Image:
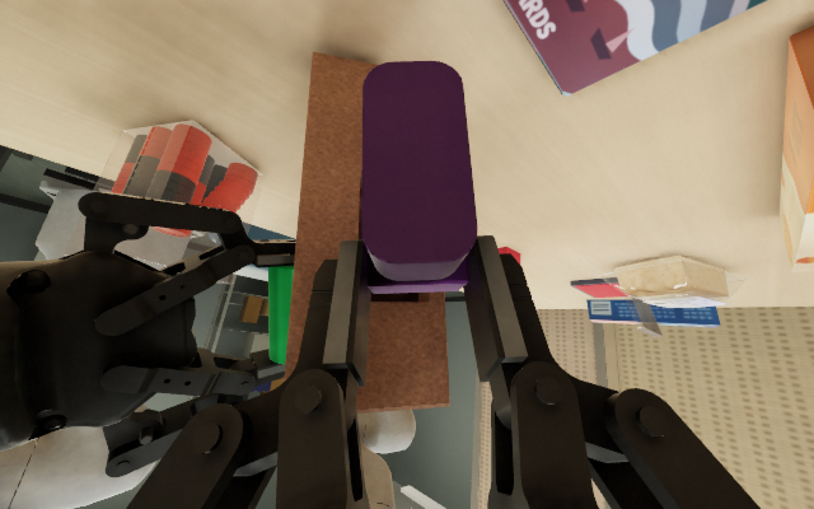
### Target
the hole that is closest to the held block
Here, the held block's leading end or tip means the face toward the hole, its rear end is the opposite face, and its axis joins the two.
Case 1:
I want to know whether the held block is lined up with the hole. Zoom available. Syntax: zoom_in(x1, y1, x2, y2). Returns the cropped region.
zoom_in(270, 100, 530, 360)
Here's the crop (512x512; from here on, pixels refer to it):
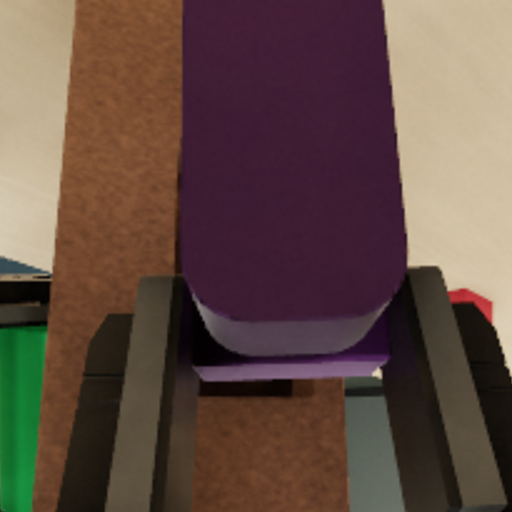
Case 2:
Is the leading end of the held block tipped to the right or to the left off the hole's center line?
right
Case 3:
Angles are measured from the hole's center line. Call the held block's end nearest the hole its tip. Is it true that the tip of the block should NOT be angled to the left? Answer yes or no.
no
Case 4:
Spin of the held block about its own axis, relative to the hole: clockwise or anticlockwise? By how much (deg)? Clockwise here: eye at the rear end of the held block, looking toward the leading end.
1° anticlockwise
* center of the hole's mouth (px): (244, 263)
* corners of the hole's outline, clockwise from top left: (178, 137), (306, 152), (314, 397), (170, 396)
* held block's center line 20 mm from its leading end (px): (283, 174)
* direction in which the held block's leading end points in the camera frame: [0.00, 0.27, 0.96]
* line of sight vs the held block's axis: 23°
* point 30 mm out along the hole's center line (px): (275, 212)
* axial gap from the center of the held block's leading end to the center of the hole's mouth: 25.6 mm
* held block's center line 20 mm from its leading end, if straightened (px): (312, 176)
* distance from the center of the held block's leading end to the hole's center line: 2.3 mm
